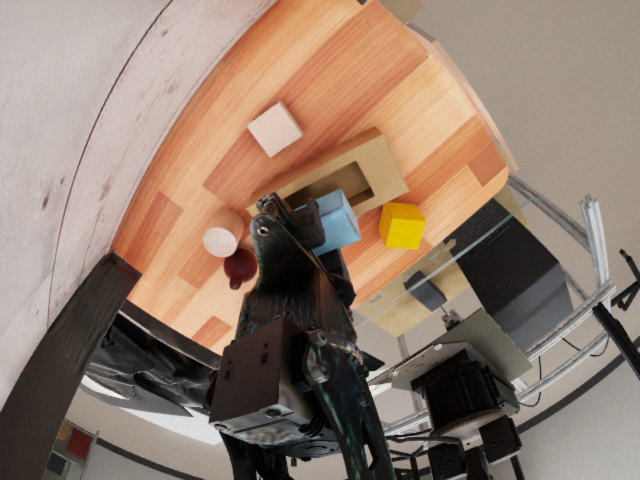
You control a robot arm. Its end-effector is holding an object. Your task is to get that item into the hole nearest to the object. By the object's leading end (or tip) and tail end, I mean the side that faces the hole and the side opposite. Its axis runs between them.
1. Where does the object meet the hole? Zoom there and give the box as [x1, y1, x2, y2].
[210, 100, 410, 300]
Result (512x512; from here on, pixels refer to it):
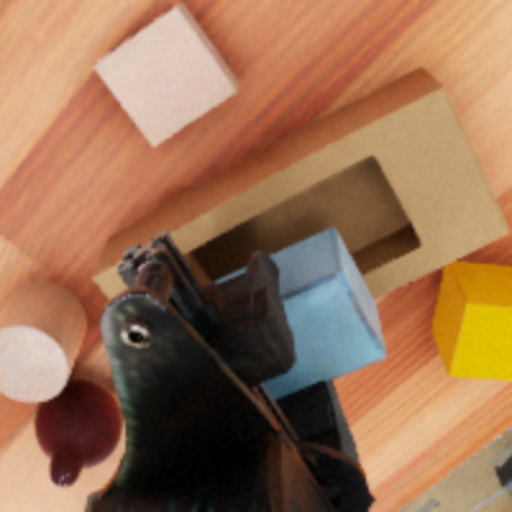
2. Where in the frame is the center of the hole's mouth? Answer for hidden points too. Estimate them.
(299, 251)
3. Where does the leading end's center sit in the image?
(260, 308)
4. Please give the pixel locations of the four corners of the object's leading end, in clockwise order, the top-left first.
(146, 311), (335, 223), (376, 305), (194, 383)
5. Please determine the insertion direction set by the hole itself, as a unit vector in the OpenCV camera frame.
[-0.03, -0.54, 0.84]
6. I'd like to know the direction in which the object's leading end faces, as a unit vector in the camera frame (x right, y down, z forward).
[0.00, -0.55, 0.84]
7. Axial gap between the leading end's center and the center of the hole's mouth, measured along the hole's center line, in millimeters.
4.5 mm
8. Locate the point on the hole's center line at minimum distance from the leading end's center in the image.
(299, 258)
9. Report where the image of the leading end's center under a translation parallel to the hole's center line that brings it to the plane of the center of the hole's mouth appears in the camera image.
(260, 300)
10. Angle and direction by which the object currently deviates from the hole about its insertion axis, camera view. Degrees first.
2° clockwise
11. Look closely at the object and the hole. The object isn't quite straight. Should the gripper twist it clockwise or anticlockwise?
anticlockwise
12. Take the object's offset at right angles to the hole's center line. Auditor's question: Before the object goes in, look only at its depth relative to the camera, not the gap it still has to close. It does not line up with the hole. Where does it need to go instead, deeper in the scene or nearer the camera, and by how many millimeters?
Nearer the camera, 14.9 mm
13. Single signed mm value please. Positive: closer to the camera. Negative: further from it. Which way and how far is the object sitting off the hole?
-14.9
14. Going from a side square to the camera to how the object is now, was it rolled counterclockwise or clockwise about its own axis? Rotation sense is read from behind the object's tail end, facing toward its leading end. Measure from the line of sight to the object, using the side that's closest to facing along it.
counterclockwise
